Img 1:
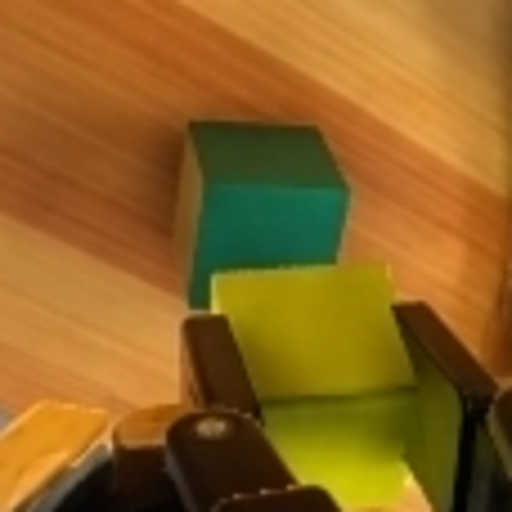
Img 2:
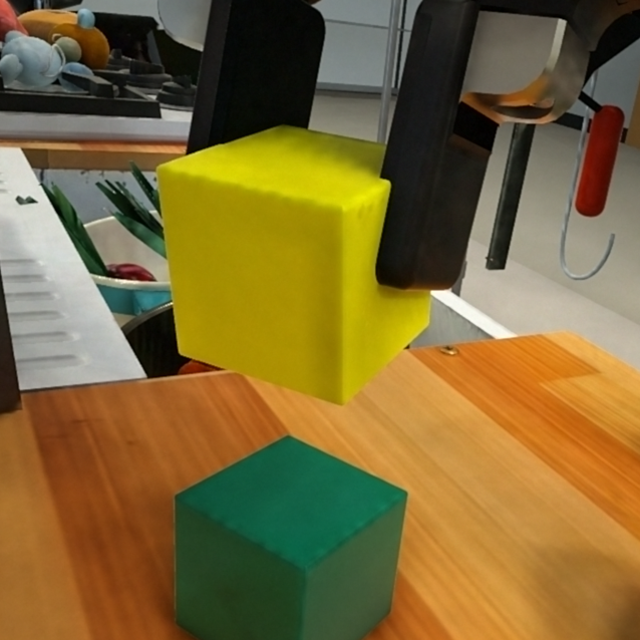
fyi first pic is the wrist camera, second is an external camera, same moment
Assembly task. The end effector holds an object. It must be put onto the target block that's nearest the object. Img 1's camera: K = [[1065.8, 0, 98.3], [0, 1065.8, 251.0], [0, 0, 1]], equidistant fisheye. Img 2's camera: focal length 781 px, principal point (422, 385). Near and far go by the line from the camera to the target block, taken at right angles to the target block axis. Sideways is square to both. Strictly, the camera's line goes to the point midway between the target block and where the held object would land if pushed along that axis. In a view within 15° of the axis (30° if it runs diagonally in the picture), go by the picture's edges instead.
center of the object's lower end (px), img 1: (295, 329)
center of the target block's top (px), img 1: (269, 252)
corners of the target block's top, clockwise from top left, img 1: (204, 182), (354, 190), (326, 315), (186, 311)
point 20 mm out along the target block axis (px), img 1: (288, 310)
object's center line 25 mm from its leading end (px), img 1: (320, 438)
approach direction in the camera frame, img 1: [-0.04, -0.53, 0.85]
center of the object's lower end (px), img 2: (310, 340)
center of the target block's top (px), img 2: (295, 492)
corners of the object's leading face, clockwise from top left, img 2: (177, 355), (284, 286), (430, 326), (343, 409)
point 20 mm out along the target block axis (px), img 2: (303, 390)
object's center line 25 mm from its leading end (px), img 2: (306, 188)
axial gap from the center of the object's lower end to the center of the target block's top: 0.0283 m
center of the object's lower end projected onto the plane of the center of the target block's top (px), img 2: (299, 486)
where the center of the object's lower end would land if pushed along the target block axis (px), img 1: (266, 244)
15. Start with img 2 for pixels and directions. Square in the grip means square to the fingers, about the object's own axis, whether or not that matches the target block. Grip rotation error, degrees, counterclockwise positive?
+2°
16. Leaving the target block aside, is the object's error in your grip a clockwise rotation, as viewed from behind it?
No
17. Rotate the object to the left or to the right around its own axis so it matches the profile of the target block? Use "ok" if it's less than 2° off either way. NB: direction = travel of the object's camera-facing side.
left
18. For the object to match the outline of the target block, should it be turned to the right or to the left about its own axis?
left
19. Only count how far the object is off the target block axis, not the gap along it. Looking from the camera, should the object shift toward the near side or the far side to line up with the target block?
Near side
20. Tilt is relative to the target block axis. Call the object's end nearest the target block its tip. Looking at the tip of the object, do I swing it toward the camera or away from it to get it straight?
Toward
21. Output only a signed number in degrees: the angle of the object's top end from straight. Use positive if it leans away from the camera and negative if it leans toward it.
-5
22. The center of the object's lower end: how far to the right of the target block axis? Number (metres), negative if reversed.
0.0006
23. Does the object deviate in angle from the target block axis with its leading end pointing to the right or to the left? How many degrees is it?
right, 5°
